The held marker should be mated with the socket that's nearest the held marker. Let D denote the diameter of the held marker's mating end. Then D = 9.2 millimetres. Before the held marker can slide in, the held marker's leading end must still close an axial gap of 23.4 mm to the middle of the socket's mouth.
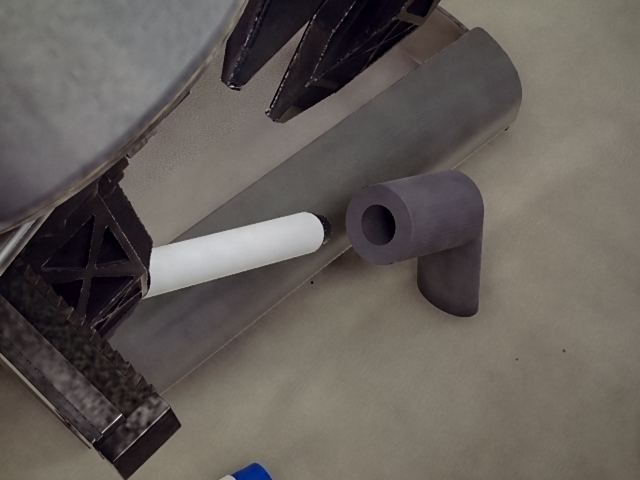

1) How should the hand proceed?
Swing the held marker's tail end 4.8° to the far side, pivoting on its leading end. Shift the held marker 2 mm toward the bottom of the picture. Then guide it straight in.
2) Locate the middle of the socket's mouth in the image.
[378, 225]
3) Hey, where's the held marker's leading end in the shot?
[318, 229]
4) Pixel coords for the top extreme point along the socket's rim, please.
[373, 204]
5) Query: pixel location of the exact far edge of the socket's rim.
[361, 229]
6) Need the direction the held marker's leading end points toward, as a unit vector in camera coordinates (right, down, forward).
[0.52, -0.14, 0.84]
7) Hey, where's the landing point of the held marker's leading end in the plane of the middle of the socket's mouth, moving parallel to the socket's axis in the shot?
[377, 215]
